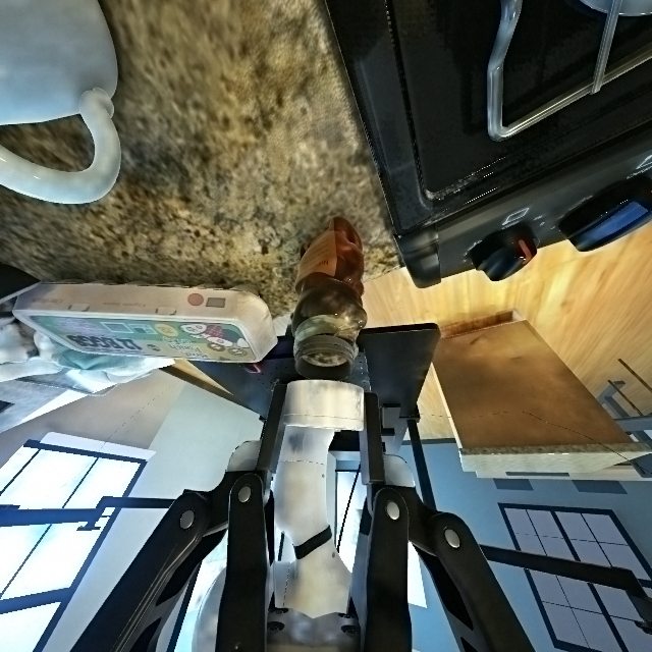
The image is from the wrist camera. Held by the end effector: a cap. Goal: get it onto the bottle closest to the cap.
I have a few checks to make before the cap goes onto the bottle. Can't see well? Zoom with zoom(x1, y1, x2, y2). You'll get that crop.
zoom(260, 330, 400, 470)
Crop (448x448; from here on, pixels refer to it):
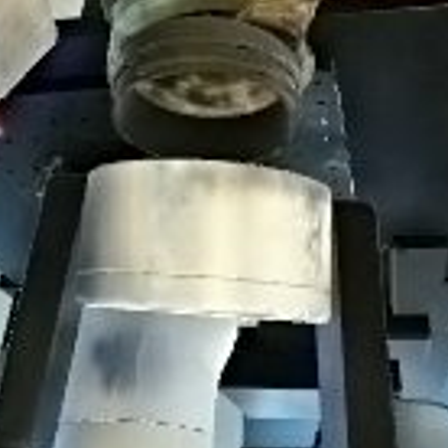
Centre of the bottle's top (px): [204, 124]
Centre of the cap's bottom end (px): [208, 186]
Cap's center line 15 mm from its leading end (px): [202, 285]
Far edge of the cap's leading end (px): [206, 206]
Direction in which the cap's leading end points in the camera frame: [0.06, -0.88, 0.47]
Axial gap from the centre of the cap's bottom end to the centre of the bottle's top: 10.1 mm
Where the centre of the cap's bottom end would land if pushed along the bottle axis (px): [212, 133]
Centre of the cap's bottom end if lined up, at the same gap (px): [200, 178]
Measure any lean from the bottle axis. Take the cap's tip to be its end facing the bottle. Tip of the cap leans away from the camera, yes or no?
No
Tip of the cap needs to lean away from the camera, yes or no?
Yes
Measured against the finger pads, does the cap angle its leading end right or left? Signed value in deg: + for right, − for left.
0.0
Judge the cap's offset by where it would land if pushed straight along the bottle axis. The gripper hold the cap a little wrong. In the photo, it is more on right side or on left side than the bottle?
Right side
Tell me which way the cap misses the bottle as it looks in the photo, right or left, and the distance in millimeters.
Right, 1.5 millimeters
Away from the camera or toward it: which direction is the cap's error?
Away from the camera.
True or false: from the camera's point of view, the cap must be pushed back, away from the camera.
False
